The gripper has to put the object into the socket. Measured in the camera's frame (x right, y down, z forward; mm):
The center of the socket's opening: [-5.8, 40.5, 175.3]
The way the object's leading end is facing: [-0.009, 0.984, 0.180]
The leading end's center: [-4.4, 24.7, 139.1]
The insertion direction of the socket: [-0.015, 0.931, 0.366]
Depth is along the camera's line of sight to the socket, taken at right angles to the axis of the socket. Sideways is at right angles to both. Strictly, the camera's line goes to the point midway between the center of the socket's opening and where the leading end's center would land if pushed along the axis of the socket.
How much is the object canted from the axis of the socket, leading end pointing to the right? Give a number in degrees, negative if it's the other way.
0.0
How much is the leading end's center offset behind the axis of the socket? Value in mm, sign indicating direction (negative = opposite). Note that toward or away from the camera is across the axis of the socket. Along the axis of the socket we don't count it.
-28
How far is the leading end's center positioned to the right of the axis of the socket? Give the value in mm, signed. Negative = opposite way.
0
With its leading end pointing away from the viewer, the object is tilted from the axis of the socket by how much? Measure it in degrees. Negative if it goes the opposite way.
-11.1
